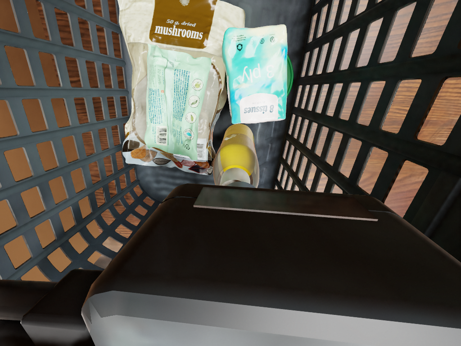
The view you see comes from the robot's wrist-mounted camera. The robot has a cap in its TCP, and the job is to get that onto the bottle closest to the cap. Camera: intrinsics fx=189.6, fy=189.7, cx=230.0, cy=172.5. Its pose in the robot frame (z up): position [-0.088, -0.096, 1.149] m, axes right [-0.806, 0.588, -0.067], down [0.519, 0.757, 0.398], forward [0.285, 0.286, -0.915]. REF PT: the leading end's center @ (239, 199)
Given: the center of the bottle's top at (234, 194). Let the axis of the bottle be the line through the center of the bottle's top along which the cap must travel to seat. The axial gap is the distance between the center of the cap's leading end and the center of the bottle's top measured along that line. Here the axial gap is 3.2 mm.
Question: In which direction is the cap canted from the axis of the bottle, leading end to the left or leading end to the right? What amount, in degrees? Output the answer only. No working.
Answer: 0.6° left

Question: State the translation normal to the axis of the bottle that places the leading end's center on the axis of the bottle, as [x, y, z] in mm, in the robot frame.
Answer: [2.6, -4.7, 0.0]

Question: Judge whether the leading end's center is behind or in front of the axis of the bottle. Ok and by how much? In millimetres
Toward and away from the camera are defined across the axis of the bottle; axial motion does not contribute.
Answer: 2.0 mm behind

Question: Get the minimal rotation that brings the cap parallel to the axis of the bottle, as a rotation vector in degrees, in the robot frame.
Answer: [0, 0, 0]

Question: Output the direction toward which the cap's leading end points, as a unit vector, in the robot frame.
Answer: [0.01, -0.01, -1.00]

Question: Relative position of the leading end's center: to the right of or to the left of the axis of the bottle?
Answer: Right

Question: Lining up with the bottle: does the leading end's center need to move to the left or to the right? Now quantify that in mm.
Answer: 5.0 mm left

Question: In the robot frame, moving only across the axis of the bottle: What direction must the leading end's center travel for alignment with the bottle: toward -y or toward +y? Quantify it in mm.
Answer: 4.7 mm -y
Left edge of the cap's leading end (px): (219, 198)
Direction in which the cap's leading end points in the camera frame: [0.06, -0.40, 0.91]
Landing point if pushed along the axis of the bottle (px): (240, 197)
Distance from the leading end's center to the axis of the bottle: 5.3 mm
